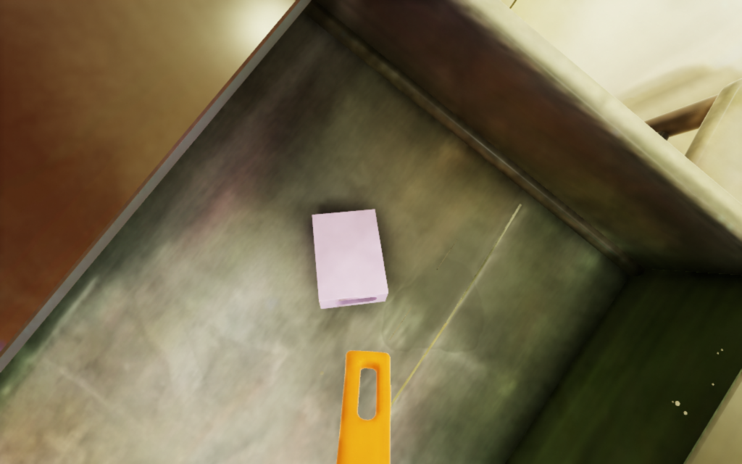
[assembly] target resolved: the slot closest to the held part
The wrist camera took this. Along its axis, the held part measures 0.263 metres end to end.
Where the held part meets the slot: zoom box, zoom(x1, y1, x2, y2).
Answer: zoom(260, 194, 530, 464)
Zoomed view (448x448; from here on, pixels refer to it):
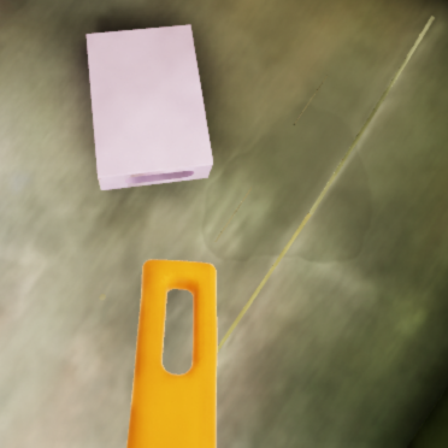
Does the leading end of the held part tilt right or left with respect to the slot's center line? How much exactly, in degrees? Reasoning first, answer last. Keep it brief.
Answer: Leading end at x=179, y=263
30 mm back along its center line: x=175, y=363
If it were straight, that would be at x=194, y=378
The difference has a component of 16.6 px left
At about 3.85 px/mm, that's 16.6 / 3.85 = 4.3 mm
Its back end leans asin(4.3 / 30) = 8° that way, so its leading end points right
=> 8 degrees right
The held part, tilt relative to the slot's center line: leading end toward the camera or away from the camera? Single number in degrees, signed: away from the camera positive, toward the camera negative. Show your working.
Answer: If it were straight, the held part would be seen about 83° from end-on
It's seen about 52° from end-on
Its back end leans 83 - 52 = 31° toward the camera, so its leading end points away from the camera
=> 31
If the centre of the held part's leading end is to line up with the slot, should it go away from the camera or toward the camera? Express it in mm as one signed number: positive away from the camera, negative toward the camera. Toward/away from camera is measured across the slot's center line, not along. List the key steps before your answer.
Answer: Leading end at x=179, y=263, slot at x=159, y=177
Gap along the axis ≈ 27.2 mm
Pushed straight in, it lands at x=167, y=172
Its miss has a component of 3.4 px toward the camera
Scale that way ≈ 0.86 px/mm
Offset = 3.4 / 0.86 = 4.0 mm
=> 4.0
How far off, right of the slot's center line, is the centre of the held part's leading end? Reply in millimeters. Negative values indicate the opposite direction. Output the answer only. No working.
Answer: 2.7
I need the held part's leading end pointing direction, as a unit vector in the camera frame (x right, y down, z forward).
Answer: [0.03, -0.56, 0.83]
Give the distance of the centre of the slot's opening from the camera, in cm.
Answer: 19.9 cm
